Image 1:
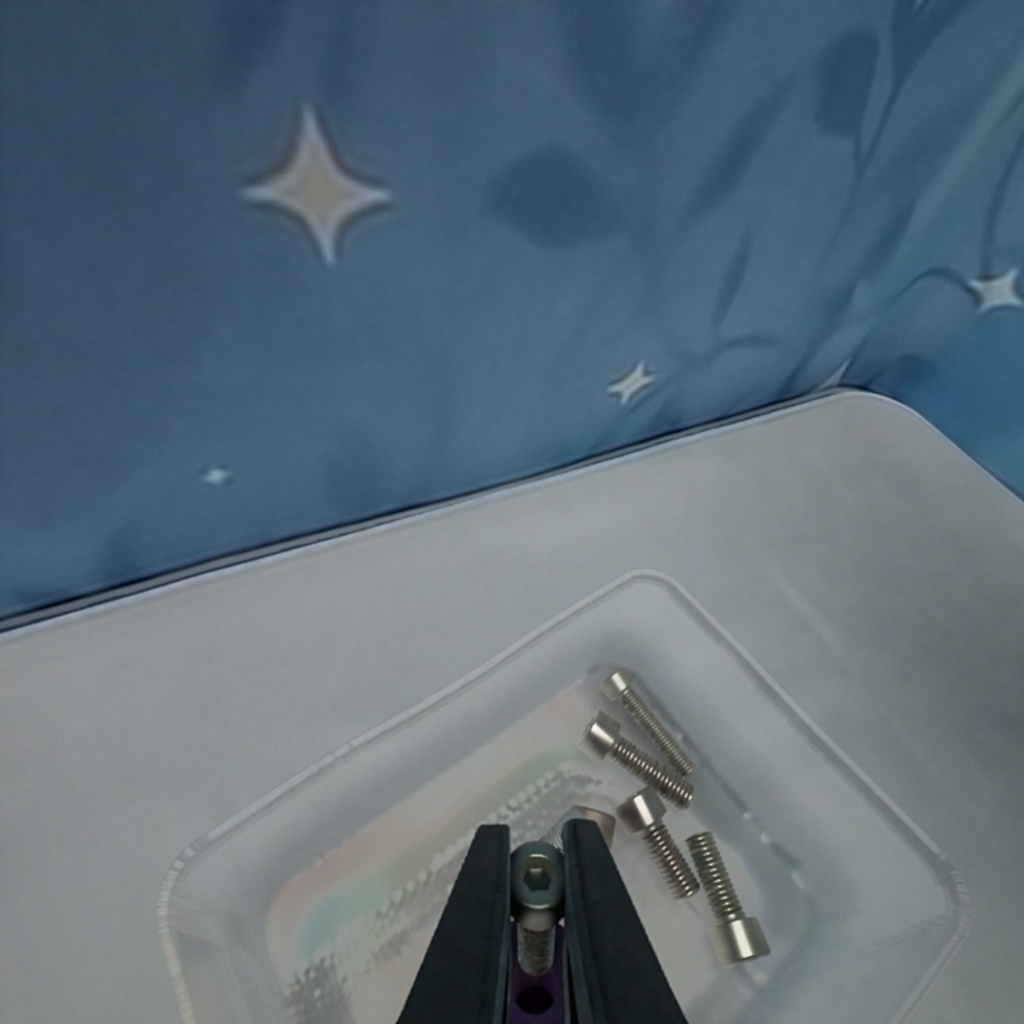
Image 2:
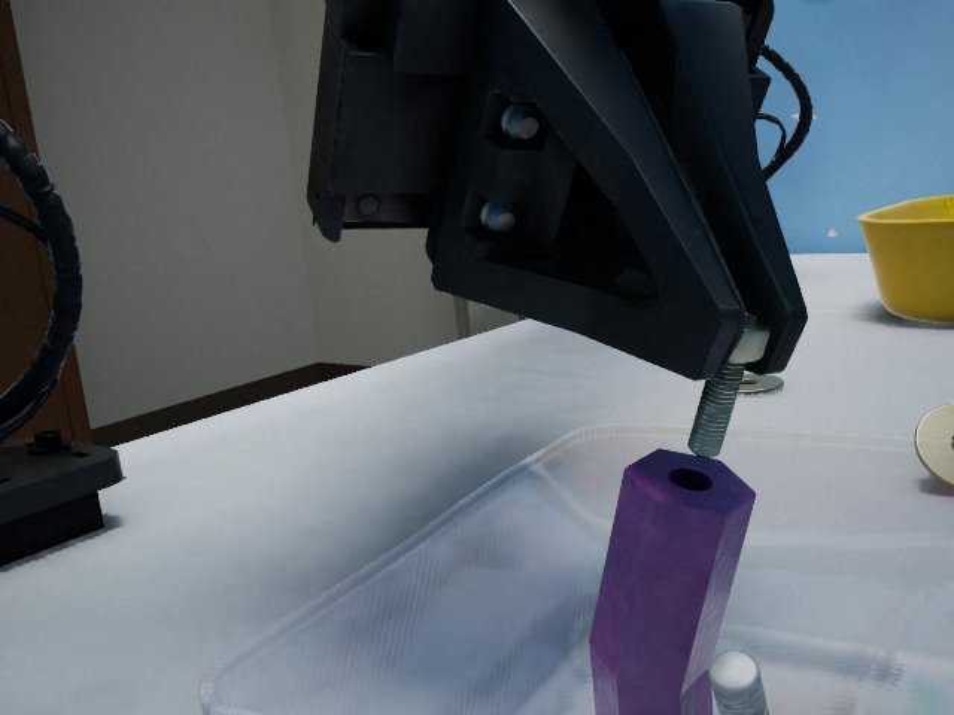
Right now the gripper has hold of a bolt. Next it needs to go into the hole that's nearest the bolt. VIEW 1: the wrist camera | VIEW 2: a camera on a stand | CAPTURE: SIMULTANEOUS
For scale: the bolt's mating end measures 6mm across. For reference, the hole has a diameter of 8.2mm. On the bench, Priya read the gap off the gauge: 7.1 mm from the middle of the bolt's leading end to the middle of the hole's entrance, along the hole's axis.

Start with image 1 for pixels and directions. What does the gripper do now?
Swing the bolt's rear end 5° nearer to the camera, pivoting on its leading end. Move the bolt 2 mm nearer to the camera. Then slide it straight in.
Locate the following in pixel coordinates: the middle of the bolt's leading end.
(535, 956)
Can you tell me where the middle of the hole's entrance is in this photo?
(534, 984)
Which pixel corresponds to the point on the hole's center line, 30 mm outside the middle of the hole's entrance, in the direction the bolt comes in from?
(532, 917)
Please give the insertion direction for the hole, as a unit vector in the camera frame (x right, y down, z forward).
[0.03, 0.81, 0.59]
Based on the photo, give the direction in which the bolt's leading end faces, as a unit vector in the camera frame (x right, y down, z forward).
[0.01, 0.85, 0.52]
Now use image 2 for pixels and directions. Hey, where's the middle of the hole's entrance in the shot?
(690, 479)
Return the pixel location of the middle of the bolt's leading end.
(702, 450)
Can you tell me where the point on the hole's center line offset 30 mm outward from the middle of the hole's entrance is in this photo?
(725, 330)
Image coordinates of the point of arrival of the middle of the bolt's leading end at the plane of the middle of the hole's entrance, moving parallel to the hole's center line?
(694, 485)
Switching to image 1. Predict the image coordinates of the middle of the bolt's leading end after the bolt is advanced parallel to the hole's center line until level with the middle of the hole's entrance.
(535, 971)
